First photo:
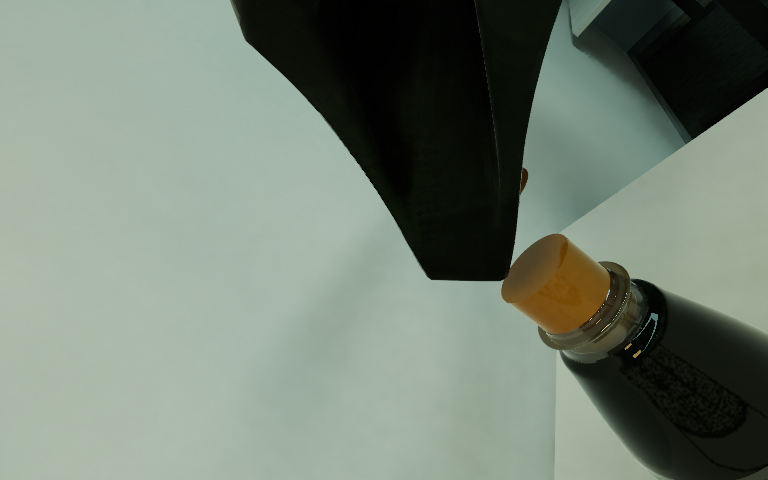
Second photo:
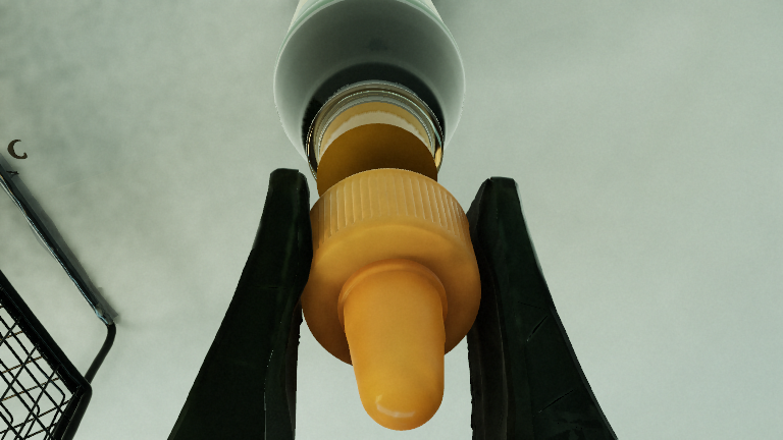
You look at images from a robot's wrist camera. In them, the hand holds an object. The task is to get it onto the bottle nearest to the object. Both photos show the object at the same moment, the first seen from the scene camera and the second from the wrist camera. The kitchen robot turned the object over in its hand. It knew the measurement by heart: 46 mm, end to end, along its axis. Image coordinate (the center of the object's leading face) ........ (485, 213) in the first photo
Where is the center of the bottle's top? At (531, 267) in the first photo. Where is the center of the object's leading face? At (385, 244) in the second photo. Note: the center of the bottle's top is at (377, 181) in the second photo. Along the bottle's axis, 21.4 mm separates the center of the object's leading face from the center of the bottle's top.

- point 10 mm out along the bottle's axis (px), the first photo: (506, 247)
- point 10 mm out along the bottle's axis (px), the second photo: (378, 200)
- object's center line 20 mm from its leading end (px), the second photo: (393, 305)
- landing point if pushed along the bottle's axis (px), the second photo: (381, 198)
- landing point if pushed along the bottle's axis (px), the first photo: (542, 257)
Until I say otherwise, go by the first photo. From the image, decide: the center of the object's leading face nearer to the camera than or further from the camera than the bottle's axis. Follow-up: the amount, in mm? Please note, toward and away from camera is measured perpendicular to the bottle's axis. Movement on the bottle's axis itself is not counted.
0.6 mm nearer
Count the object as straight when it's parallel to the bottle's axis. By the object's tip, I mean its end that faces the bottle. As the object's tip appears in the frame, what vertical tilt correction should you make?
Tip tilted up
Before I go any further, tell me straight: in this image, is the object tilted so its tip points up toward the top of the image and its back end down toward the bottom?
No
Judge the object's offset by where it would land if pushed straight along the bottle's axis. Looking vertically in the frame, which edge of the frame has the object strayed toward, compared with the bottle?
The top edge
